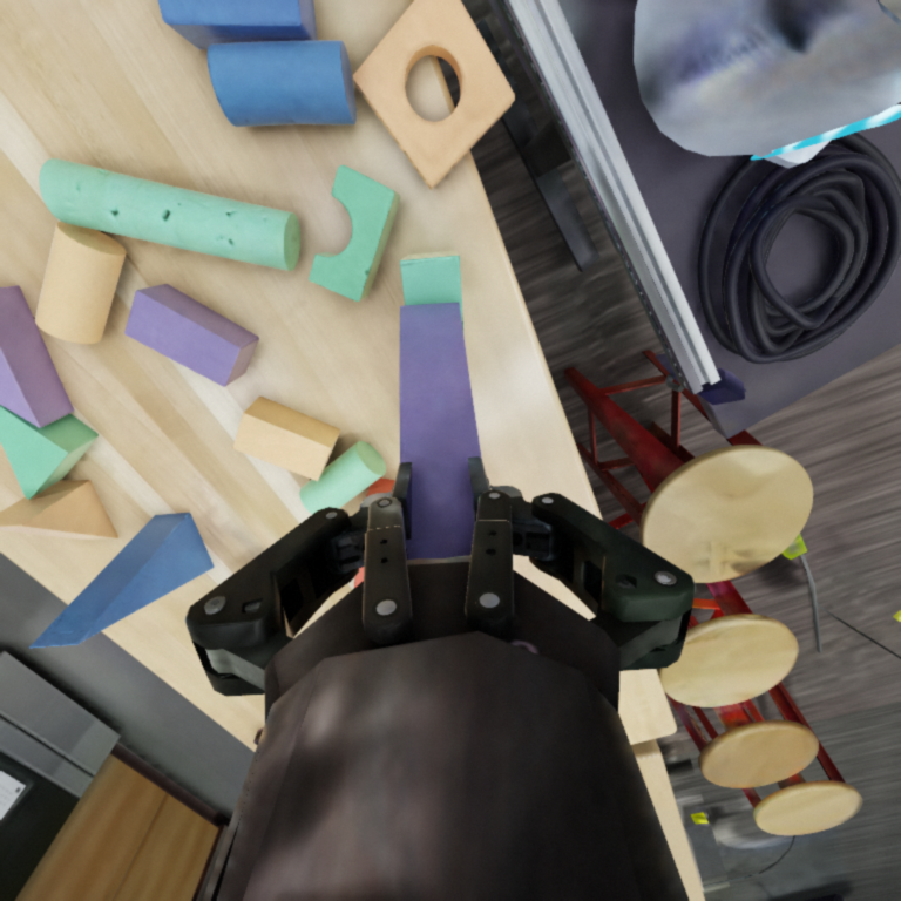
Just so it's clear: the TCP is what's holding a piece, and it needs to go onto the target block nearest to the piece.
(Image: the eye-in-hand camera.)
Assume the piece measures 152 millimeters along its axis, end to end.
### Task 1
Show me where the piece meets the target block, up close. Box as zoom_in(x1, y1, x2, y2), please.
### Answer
zoom_in(150, 50, 700, 600)
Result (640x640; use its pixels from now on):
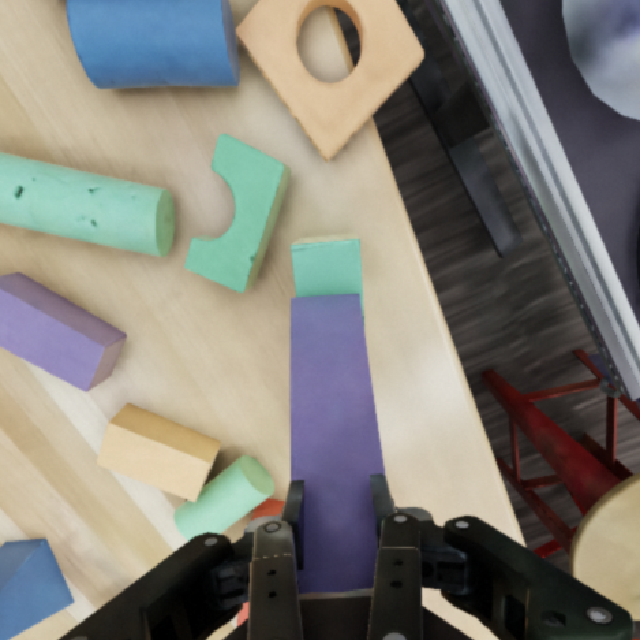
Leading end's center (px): (330, 363)
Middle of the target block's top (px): (336, 382)
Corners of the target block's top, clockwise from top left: (288, 244), (360, 238), (374, 490), (317, 494)
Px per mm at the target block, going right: 1.7
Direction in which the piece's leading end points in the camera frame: [-0.02, -0.47, 0.88]
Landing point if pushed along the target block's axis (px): (330, 362)

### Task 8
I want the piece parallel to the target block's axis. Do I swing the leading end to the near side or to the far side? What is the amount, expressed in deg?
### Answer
0.0°

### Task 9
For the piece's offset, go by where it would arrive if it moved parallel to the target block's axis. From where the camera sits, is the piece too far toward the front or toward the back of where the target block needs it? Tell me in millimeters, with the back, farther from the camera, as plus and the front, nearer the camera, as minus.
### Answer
-11.8 mm

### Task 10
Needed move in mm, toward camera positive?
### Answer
-11.8 mm
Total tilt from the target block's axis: 0.0°
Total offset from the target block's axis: 0.0125 m
